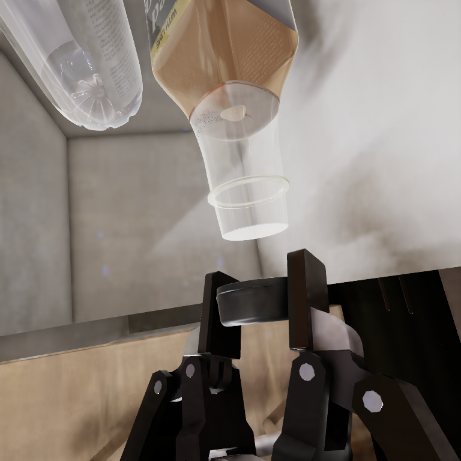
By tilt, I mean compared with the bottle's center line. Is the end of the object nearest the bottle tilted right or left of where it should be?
right

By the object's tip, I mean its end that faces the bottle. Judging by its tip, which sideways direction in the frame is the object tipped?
Right

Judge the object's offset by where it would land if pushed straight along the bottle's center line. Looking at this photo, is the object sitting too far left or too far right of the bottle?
It's sitting too far left.

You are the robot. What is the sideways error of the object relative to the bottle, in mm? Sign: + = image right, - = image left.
-1.7 mm

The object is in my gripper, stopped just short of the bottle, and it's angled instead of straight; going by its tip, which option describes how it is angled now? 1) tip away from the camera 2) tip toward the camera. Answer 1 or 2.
1
